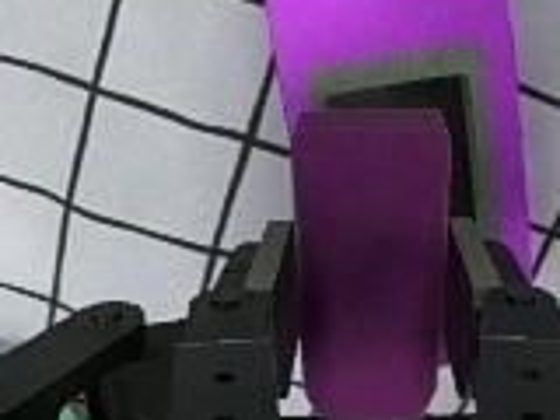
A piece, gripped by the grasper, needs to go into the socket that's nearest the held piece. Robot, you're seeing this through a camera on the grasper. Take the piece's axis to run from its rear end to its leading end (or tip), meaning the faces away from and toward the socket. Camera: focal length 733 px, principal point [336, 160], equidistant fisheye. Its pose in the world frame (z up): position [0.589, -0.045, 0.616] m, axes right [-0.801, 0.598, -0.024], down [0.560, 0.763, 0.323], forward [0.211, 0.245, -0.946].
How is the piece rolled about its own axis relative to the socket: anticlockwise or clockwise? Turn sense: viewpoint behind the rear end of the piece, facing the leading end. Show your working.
Across its leading end, its midline runs from [300, 239] to [436, 239]
Matched to the socket, that would run from [301, 248] to [436, 230]
So it's rolled about 8° clockwise
Answer: clockwise

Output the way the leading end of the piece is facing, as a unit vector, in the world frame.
[-0.02, -0.01, -1.00]

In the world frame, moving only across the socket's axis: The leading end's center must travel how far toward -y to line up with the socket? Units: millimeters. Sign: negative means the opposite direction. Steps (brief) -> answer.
Move to the right ≈ 11.0 mm, along [-0.87, 0.49, 0.00]
Move further from the camera ≈ -1.5 mm, along [0.49, 0.87, 0.00]
y: 11.0 × 0.49 + -1.5 × 0.87 = 4.1 mm
Answer: -4.1

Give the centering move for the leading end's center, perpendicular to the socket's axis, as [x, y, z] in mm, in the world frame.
[-10.4, 4.0, 0.0]

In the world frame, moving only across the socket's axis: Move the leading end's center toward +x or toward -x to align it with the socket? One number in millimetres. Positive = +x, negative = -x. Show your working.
Move to the right ≈ 11.0 mm, along [-0.87, 0.49, 0.00]
Move further from the camera ≈ -1.5 mm, along [0.49, 0.87, 0.00]
x: 11.0 × -0.87 + -1.5 × 0.49 = -10.3 mm
Answer: -10.3

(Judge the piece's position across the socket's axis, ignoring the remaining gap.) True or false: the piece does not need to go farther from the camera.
True

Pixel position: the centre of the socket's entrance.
[413, 216]

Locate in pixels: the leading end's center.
[368, 239]

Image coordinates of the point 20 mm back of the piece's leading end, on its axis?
[369, 282]

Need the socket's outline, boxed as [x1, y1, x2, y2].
[322, 72, 492, 339]

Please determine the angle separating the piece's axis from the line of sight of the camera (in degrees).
26

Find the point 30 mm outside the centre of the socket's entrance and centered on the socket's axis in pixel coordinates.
[425, 275]

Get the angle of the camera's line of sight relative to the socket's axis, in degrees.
24

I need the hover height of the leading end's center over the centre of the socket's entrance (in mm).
6.9

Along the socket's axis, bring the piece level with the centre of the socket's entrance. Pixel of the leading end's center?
[368, 227]

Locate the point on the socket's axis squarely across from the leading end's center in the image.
[416, 227]

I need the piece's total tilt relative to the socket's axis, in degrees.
1
